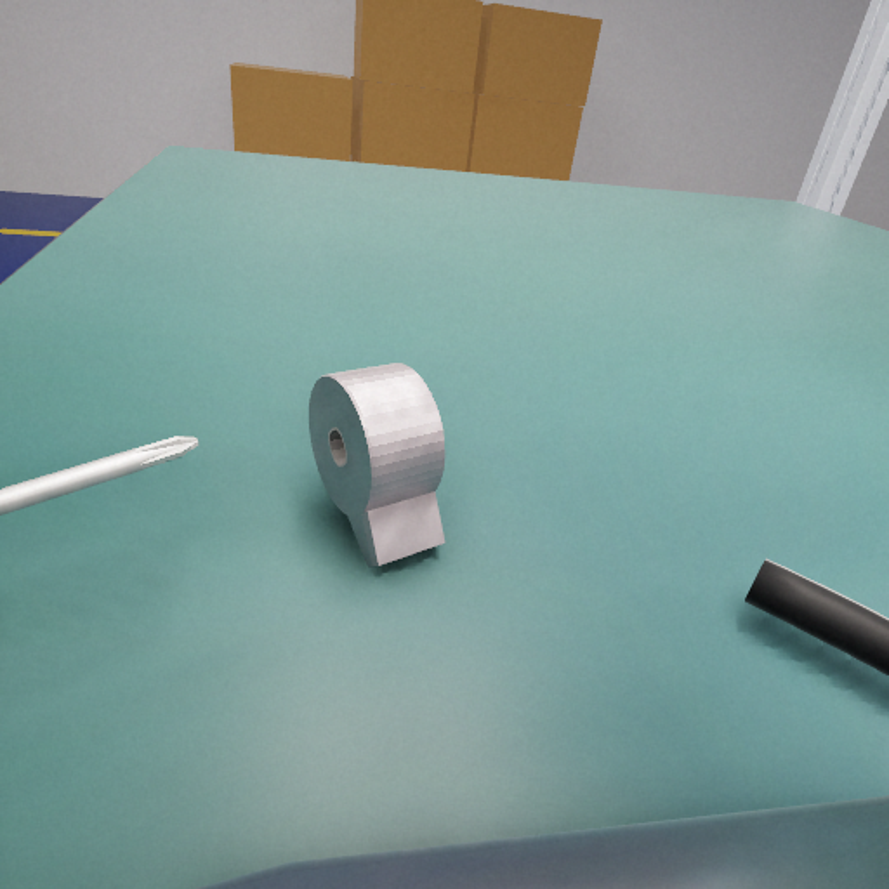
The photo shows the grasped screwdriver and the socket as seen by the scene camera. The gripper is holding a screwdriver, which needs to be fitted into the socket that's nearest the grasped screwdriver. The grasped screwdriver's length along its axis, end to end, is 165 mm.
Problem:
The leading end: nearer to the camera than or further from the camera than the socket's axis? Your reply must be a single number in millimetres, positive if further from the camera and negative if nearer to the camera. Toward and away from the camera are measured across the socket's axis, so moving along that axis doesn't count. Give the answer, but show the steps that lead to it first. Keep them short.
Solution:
Leading end at (197, 441), socket at (337, 447)
Gap along the axis ≈ 30.4 mm
Pushed straight in, it lands at (341, 412)
Its miss has a component of 11.0 px nearer to the camera
Scale that way ≈ 1.74 px/mm
Offset = 11.0 / 1.74 = 6.3 mm
Final answer: -6.3
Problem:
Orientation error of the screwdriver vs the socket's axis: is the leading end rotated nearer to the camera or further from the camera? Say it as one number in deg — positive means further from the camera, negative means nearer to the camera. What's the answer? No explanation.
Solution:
3
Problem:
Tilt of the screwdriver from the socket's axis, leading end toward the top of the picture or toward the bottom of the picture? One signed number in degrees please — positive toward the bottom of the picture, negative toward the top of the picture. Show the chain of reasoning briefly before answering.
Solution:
Leading end at (197, 441)
20 mm back along its center line: (84, 476)
If it were straight, that would be at (80, 464)
The difference has a component of 12.8 px toward the bottom of the picture
At about 5.7 px/mm, that's 12.8 / 5.7 = 2.2 mm
Its rear end leans asin(2.2 / 20) = 6° that way, so its leading end points toward the top of the picture
Final answer: -6
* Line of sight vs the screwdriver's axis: 76°
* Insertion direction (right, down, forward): [0.83, -0.21, 0.52]
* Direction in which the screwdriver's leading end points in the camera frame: [0.77, -0.31, 0.56]
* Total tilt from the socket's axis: 7°
